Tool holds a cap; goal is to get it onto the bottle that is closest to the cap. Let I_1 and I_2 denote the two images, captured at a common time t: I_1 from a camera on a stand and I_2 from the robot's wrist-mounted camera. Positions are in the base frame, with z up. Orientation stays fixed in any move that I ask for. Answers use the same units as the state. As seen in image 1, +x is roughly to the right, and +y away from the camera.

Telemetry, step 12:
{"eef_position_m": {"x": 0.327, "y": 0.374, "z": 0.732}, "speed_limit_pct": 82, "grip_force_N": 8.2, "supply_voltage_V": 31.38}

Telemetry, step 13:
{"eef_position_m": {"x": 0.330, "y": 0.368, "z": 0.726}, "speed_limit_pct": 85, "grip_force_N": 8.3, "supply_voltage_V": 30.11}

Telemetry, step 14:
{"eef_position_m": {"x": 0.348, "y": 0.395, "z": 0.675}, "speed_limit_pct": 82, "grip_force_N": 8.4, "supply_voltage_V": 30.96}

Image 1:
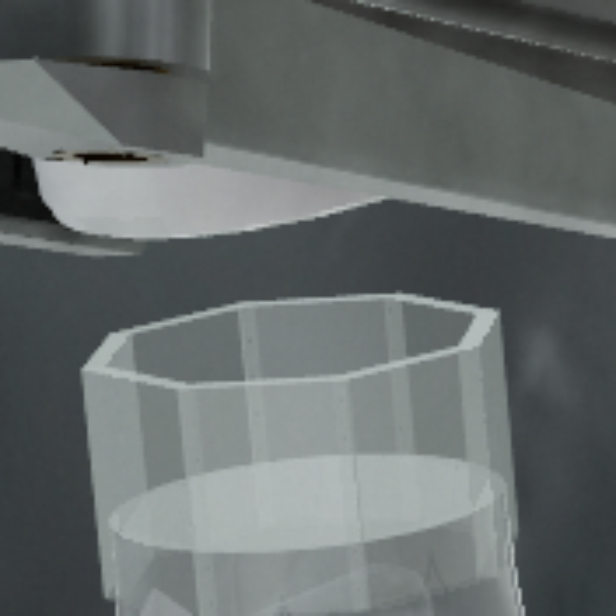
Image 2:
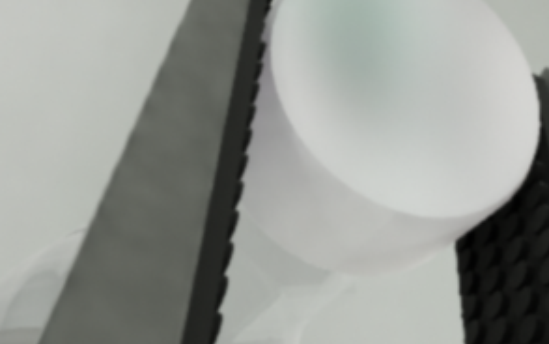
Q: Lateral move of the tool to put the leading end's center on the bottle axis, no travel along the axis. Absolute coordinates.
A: {"x": 0.347, "y": 0.394, "z": 0.675}
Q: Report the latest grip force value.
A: 8.4 N
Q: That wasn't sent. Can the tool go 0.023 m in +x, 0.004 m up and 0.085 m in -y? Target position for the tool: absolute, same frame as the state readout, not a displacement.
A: {"x": 0.371, "y": 0.310, "z": 0.679}
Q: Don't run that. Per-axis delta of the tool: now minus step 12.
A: {"x": 0.021, "y": 0.021, "z": -0.057}
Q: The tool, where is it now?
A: {"x": 0.348, "y": 0.395, "z": 0.675}
